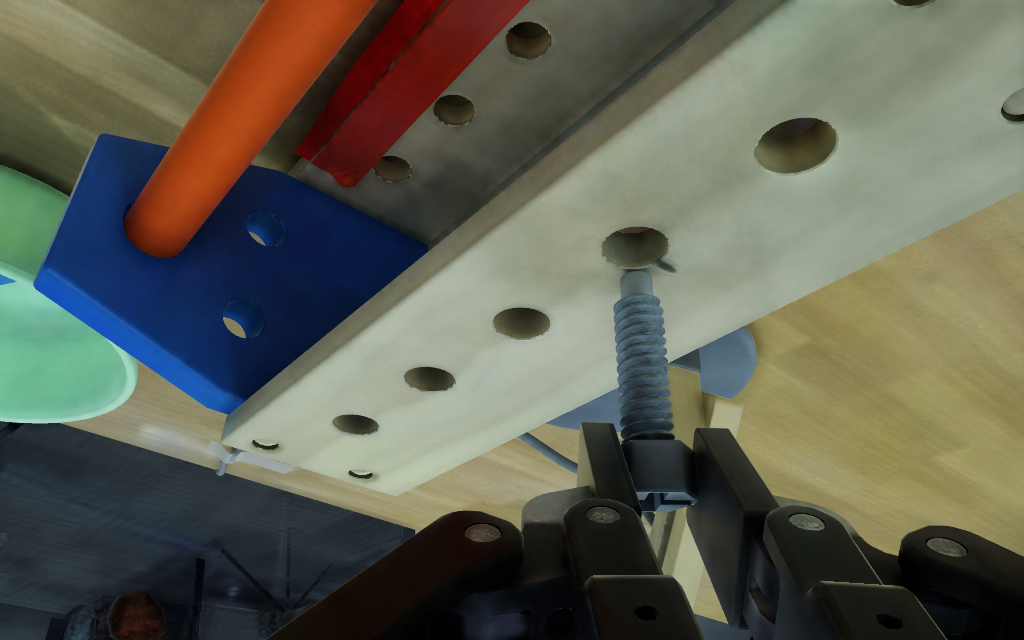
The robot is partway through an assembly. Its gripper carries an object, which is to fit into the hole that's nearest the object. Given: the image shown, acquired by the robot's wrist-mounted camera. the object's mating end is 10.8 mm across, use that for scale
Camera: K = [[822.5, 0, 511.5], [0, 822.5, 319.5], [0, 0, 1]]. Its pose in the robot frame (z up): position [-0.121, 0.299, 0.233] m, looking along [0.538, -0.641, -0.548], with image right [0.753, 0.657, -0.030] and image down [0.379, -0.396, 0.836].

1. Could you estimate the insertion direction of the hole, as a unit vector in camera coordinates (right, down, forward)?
[0.03, -0.84, 0.55]

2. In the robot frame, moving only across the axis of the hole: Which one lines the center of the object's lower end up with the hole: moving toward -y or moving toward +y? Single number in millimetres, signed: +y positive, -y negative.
6

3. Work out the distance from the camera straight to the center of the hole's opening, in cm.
18.2 cm

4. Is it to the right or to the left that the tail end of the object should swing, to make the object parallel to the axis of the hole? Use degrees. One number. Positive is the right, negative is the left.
0

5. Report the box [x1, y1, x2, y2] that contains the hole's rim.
[602, 227, 668, 268]

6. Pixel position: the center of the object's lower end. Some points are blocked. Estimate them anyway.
(635, 277)

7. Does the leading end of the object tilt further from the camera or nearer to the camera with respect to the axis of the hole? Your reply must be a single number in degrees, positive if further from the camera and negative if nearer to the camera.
-7

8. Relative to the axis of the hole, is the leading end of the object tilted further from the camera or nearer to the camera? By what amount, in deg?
7° nearer

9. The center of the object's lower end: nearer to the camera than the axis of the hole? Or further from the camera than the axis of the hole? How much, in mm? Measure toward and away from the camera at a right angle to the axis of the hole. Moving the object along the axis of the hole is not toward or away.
9 mm further

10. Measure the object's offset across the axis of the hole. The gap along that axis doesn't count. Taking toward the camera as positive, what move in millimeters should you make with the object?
9 mm

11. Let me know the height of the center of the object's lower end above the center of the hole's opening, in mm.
1

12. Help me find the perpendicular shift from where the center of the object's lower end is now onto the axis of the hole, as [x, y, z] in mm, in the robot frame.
[-6.9, 6.1, 0.0]

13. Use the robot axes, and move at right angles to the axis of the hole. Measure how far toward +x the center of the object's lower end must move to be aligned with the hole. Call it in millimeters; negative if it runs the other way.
-7

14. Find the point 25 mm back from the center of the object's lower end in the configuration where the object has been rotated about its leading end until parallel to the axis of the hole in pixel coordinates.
(641, 373)

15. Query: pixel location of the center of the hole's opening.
(635, 248)

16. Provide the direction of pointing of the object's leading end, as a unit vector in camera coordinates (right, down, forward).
[0.00, -0.90, 0.44]

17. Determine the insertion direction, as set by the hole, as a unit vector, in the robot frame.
[0.00, 0.00, -1.00]
